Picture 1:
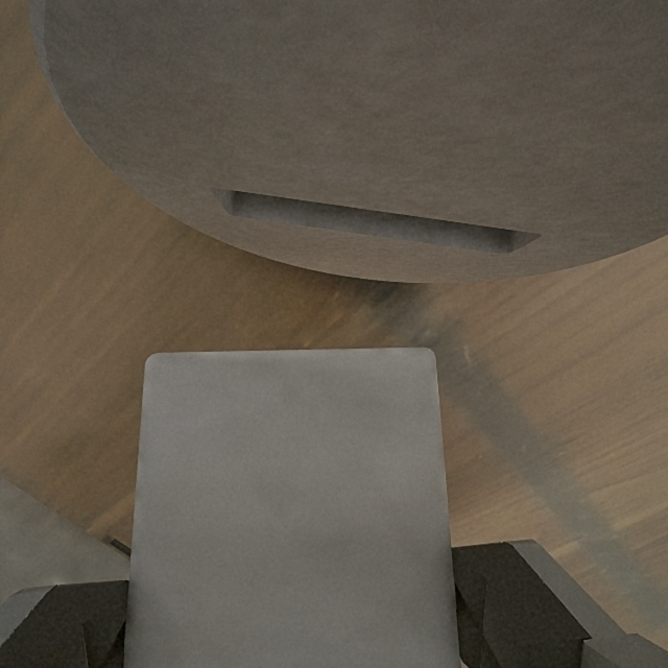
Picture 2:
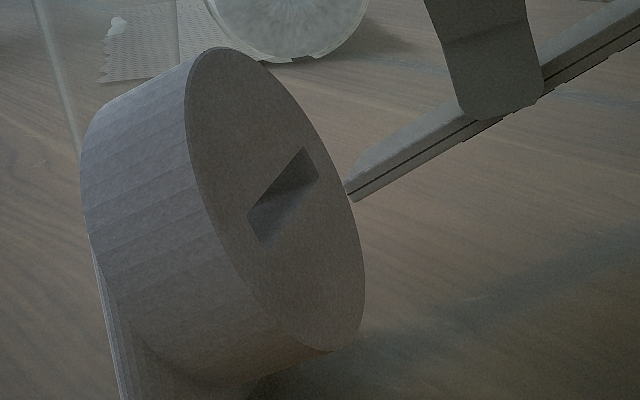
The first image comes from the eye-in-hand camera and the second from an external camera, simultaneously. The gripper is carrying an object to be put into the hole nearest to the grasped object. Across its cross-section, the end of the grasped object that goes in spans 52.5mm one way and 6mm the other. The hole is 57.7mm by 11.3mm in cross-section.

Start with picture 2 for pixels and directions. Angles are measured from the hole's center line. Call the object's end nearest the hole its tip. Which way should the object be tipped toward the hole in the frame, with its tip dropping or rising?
rising
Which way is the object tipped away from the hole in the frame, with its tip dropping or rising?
dropping
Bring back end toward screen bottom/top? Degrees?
Toward screen bottom, 6°
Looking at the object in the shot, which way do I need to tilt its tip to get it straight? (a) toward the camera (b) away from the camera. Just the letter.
b
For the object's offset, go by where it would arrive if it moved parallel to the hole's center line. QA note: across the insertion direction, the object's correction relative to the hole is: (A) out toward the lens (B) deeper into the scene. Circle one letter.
B
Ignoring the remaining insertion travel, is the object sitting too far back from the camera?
No.
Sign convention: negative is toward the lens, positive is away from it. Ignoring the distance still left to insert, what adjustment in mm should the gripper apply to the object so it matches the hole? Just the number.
9.7
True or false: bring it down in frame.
False
